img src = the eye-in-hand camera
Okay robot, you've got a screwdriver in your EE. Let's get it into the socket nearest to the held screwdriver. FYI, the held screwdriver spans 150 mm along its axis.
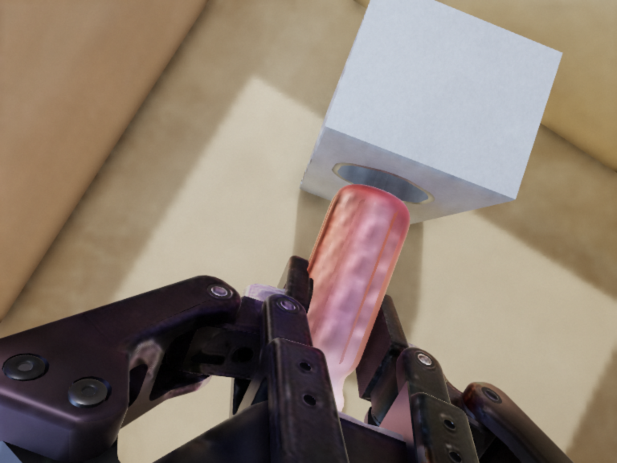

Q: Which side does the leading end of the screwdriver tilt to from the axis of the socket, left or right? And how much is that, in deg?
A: Right, 1 degree

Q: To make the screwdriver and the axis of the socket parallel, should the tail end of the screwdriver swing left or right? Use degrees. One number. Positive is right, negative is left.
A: 1

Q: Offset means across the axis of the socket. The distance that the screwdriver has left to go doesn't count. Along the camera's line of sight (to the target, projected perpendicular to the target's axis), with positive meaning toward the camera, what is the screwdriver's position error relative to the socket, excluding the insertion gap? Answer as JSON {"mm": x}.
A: {"mm": 3.9}

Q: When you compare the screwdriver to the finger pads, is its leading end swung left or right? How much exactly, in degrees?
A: Left, 1 degree

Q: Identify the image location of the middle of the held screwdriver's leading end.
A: (378, 191)

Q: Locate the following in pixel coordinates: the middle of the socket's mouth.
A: (381, 184)

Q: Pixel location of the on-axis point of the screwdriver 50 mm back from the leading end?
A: (328, 325)

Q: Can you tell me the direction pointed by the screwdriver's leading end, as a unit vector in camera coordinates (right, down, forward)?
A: [0.36, -0.93, 0.07]

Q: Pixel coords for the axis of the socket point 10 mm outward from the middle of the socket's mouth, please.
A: (372, 210)

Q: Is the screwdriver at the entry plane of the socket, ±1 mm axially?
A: No

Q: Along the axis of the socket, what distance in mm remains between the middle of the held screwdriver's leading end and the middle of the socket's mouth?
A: 3.4 mm

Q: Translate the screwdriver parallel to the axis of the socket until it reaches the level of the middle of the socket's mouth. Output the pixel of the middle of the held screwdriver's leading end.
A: (381, 182)
